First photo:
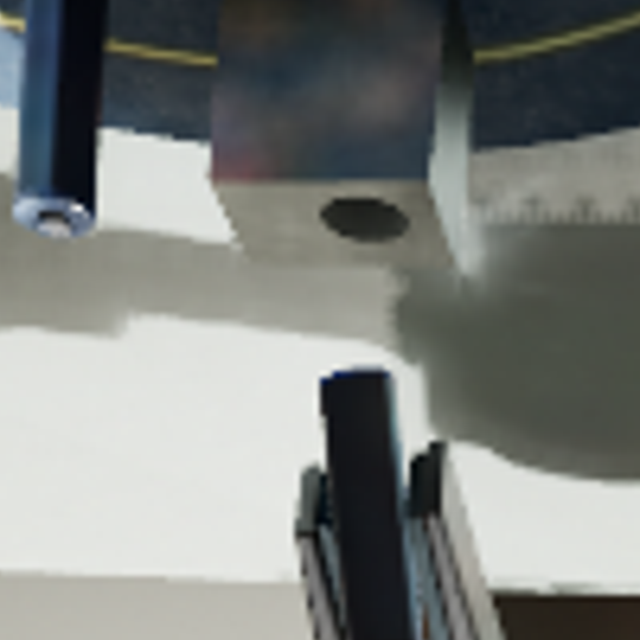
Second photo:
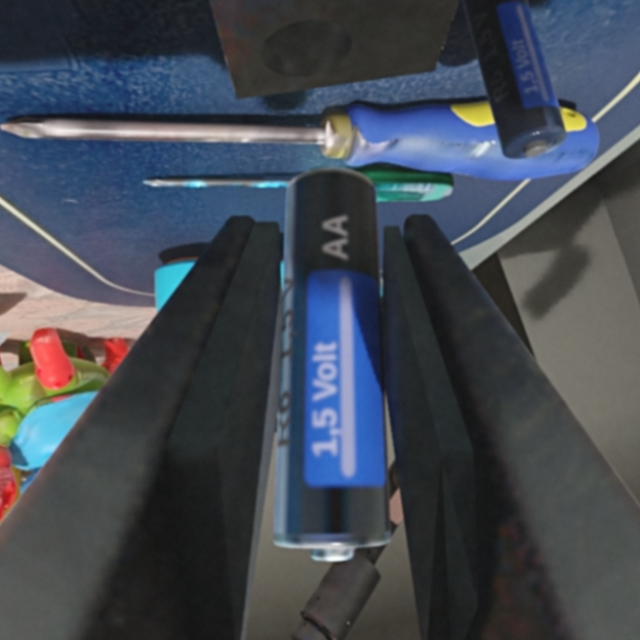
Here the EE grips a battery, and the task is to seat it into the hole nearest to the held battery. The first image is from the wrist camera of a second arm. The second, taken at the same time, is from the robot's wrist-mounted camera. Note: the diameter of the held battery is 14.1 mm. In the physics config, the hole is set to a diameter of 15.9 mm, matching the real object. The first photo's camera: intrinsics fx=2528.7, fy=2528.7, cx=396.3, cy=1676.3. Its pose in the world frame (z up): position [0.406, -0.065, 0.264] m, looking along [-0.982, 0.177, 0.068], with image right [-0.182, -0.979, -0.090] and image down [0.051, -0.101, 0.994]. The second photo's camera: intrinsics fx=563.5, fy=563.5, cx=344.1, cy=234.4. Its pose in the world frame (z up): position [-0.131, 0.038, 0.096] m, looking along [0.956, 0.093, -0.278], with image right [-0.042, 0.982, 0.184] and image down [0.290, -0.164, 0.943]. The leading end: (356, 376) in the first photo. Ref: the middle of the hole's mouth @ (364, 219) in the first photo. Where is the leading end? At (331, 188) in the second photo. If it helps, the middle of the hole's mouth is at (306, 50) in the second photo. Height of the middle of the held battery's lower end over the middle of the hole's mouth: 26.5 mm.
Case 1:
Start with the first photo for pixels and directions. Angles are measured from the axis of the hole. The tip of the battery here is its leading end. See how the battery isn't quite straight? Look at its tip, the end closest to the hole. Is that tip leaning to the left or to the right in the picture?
Left

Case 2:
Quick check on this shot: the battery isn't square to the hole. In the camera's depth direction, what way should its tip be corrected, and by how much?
Away from the camera, 6°

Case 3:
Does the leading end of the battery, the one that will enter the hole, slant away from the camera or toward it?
toward

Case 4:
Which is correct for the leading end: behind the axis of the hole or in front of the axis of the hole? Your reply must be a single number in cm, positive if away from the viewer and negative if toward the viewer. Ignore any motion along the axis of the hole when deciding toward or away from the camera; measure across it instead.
0.13

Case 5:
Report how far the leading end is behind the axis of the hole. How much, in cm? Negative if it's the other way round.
0.13

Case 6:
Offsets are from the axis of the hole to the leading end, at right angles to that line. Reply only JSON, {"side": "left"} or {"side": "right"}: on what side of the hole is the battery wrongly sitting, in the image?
{"side": "right"}

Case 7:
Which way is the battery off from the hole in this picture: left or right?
right

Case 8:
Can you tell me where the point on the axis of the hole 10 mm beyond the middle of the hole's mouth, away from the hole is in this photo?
(359, 277)

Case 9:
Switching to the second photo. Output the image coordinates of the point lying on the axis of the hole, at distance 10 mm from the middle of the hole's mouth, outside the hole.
(316, 101)

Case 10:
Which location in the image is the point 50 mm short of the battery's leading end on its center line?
(332, 554)

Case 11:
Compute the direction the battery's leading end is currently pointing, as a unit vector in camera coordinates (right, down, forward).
[-0.01, -0.90, 0.43]

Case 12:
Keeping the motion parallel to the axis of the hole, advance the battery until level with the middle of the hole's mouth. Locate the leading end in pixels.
(303, 45)

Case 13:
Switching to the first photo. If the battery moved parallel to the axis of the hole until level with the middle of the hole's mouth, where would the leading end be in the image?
(369, 224)

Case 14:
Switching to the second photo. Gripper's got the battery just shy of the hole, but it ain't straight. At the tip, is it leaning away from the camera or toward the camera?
Away

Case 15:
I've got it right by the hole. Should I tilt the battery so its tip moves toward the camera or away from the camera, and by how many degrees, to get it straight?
Tip toward the camera, 10°
